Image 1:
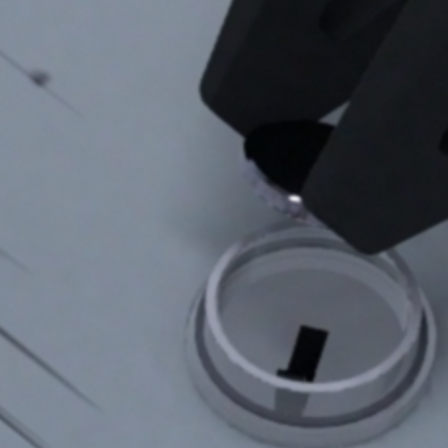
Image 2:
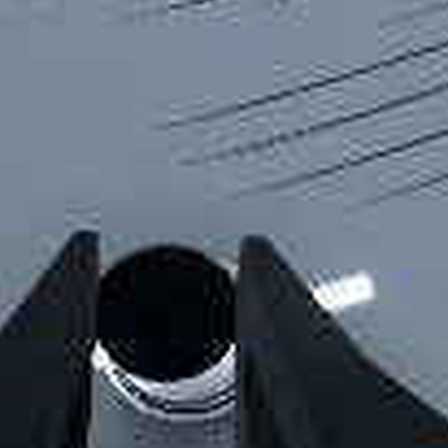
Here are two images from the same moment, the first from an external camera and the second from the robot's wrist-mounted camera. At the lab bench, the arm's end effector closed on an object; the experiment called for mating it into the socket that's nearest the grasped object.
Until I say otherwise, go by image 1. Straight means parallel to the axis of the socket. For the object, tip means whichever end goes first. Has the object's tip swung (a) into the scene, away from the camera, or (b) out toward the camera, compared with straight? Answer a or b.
b
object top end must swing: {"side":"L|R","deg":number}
{"side":"L","deg":13}
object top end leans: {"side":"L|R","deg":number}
{"side":"R","deg":13}
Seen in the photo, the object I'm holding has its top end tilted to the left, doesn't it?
No
